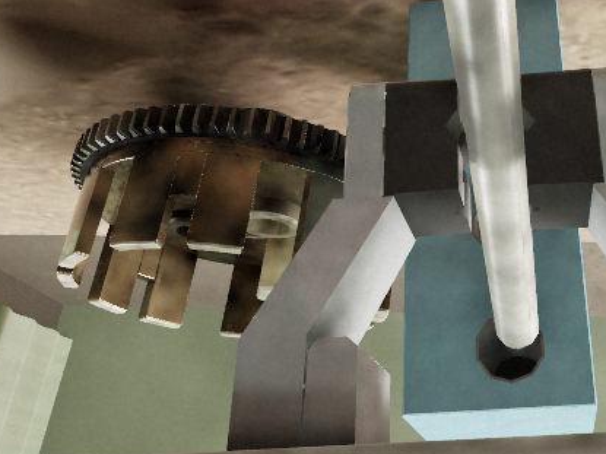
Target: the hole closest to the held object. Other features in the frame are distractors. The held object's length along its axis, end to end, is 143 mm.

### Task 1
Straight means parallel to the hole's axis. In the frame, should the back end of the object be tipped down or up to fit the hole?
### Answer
down
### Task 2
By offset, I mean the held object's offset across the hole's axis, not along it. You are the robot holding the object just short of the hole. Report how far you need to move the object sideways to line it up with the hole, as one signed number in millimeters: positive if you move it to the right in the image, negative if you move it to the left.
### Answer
-2.6 mm
